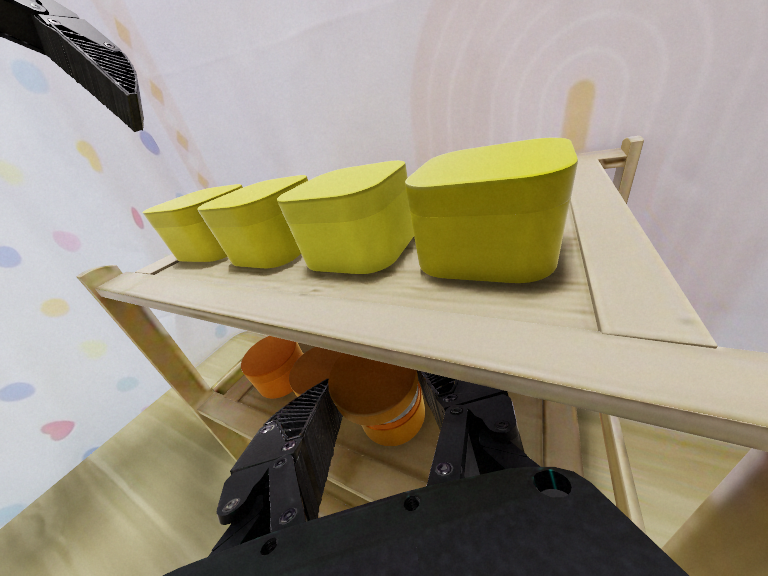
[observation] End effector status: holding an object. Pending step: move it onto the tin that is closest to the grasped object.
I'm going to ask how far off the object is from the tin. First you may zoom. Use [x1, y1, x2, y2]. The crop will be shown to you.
[270, 290, 510, 530]
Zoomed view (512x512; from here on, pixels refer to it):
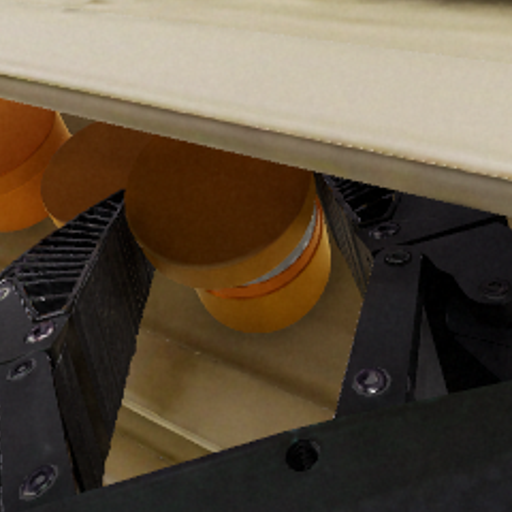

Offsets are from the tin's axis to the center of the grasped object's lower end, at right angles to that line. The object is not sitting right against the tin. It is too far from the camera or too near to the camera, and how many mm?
Too near to the camera, by 16.7 mm.

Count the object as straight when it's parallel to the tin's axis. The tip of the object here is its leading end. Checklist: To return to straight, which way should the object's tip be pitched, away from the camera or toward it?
The tip should be pitched 2° toward the camera.

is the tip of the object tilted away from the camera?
yes
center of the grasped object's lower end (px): (224, 196)
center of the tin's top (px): (244, 213)
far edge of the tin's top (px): (224, 160)
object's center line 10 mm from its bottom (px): (216, 175)
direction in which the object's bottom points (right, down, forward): [0.21, 0.79, 0.58]
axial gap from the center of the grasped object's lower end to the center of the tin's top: 32.9 mm
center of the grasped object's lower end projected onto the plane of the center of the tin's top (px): (249, 260)
